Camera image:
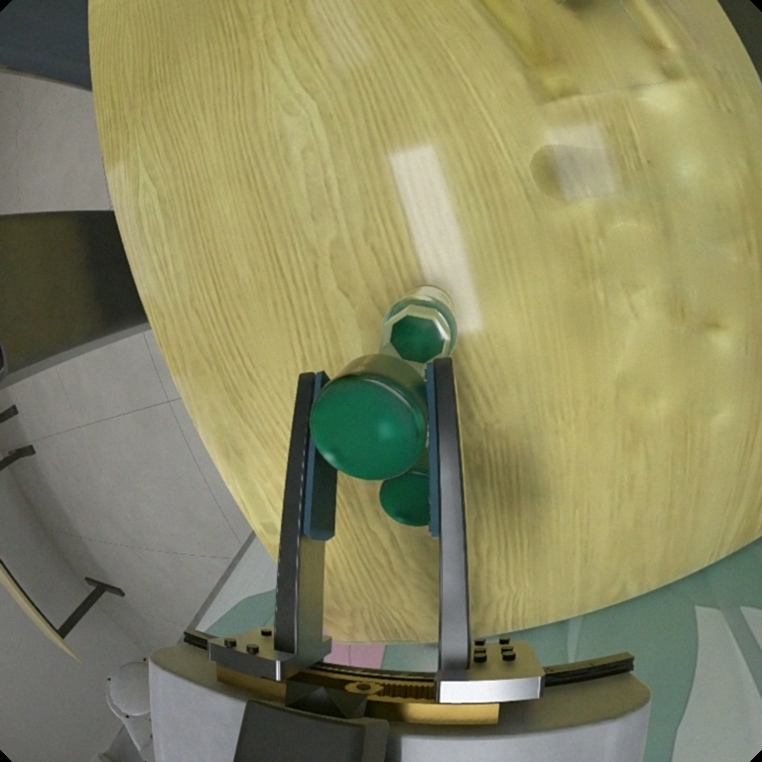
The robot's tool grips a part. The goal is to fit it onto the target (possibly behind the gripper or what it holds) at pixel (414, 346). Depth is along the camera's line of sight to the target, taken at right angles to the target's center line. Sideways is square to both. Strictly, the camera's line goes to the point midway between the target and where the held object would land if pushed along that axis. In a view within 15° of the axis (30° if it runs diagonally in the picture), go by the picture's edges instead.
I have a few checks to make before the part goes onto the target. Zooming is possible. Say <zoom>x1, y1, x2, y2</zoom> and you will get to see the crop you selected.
<zoom>270, 220, 510, 460</zoom>
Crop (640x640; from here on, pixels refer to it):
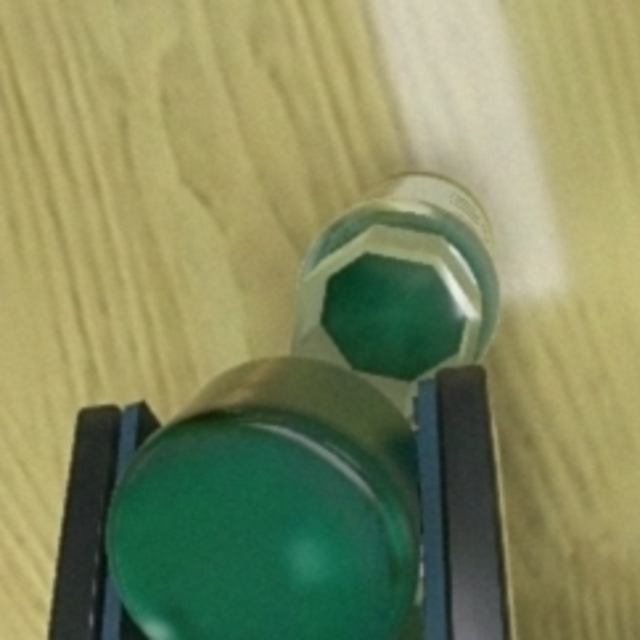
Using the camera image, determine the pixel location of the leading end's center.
(294, 484)
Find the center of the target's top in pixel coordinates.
(384, 336)
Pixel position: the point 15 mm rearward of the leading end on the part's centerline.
(270, 534)
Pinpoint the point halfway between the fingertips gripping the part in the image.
(289, 425)
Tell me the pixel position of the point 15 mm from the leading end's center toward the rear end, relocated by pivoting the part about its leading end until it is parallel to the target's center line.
(270, 534)
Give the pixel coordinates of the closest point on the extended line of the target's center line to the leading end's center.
(365, 386)
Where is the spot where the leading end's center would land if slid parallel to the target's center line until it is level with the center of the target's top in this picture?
(324, 420)
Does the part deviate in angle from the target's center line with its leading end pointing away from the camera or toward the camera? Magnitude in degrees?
0 degrees
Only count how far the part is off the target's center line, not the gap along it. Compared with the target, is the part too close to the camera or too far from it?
Too far
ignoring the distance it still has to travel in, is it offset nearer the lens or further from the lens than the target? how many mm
further from the lens, 16 mm
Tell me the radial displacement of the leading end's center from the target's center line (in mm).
16
